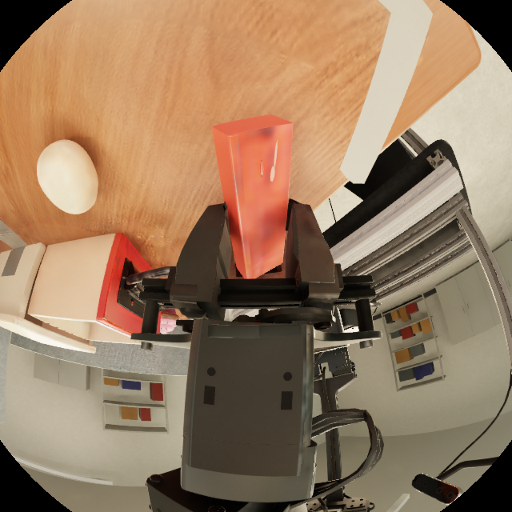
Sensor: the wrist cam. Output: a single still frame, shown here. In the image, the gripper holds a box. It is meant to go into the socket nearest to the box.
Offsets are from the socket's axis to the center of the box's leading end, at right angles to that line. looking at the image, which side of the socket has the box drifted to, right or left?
right

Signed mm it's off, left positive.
-1.6 mm

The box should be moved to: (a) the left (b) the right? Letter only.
a

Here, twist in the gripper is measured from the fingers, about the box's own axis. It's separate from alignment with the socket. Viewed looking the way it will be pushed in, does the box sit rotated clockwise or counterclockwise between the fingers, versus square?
counterclockwise

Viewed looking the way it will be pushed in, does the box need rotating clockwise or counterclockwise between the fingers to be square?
clockwise

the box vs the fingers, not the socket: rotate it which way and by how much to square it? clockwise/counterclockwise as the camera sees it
clockwise, 32°

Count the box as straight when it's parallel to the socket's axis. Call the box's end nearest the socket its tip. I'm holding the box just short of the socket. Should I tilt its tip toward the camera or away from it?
Away from the camera.

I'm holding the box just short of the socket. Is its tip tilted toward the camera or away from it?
Toward the camera.

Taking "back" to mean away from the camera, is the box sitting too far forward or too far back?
too far forward

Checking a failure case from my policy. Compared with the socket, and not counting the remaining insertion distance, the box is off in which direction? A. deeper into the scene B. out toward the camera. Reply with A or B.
B

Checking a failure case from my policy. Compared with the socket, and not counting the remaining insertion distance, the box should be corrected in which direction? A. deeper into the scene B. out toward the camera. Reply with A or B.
A

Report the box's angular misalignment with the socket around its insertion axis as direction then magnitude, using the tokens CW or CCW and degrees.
CCW 25
